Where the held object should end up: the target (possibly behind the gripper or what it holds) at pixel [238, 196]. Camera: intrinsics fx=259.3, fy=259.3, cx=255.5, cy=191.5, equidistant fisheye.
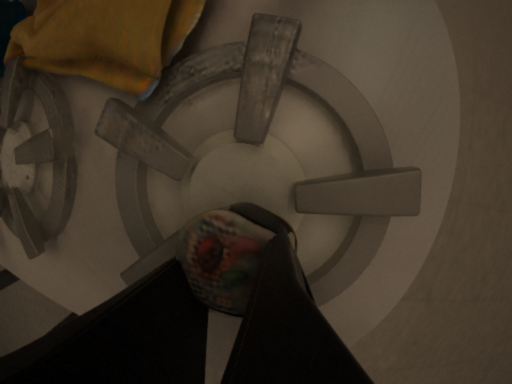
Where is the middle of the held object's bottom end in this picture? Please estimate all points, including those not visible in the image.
x=252, y=246
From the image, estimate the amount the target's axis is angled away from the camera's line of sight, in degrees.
17.4
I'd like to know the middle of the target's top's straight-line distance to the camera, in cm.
10.4 cm
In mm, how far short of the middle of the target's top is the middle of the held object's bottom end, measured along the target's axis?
15.5 mm
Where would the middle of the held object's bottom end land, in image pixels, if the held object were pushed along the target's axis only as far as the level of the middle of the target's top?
x=258, y=232
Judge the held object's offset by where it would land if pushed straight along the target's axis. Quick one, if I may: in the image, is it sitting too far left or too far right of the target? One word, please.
right
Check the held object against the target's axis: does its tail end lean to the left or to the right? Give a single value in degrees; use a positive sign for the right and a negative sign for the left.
-0.7
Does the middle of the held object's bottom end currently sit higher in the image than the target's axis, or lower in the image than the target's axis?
lower
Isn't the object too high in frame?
No
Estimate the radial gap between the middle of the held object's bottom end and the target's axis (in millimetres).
16.5
